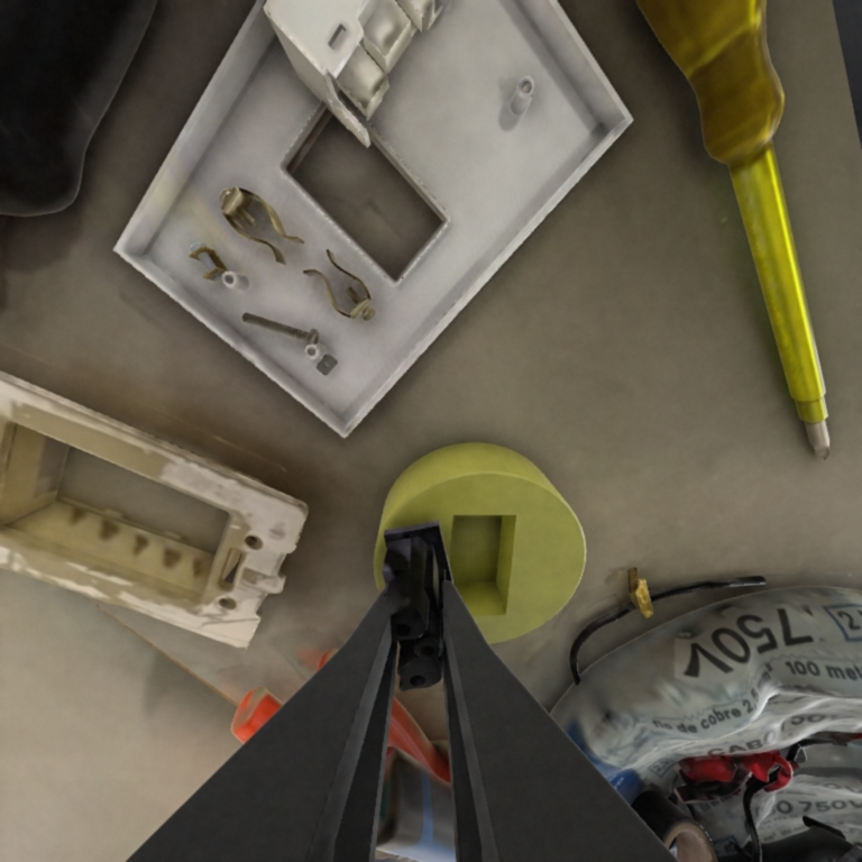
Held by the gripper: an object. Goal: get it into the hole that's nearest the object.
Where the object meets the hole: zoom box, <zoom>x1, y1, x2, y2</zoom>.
<zoom>300, 410, 570, 680</zoom>
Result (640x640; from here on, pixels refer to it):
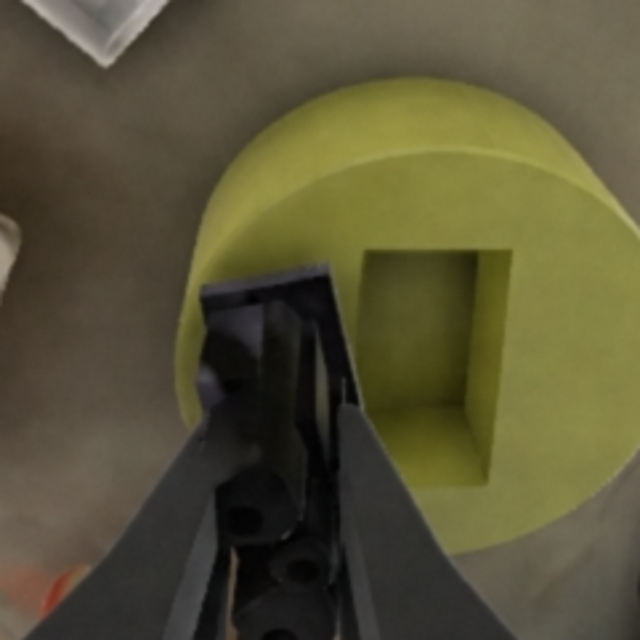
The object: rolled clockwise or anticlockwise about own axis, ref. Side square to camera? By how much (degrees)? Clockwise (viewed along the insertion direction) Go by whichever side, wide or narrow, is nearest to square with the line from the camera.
11° anticlockwise
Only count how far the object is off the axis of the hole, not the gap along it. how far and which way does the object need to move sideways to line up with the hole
20 mm right
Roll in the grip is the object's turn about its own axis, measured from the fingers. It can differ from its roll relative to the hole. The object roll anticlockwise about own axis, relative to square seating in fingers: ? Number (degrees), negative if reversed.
12
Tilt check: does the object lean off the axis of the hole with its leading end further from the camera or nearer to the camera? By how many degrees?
1° nearer
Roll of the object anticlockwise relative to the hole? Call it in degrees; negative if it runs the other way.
12
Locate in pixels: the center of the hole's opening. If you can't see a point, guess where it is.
(427, 375)
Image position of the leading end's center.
(293, 386)
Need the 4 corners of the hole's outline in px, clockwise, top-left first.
(359, 249), (514, 249), (487, 486), (350, 488)
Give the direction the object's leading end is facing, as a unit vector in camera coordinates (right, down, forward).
[-0.03, -0.33, 0.94]
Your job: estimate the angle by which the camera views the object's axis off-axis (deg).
43
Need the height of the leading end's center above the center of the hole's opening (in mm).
1
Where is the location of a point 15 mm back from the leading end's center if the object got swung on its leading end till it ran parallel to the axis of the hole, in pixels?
(293, 475)
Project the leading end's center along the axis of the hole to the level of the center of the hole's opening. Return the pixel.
(293, 381)
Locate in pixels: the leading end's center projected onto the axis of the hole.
(429, 381)
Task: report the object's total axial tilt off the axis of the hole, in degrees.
1
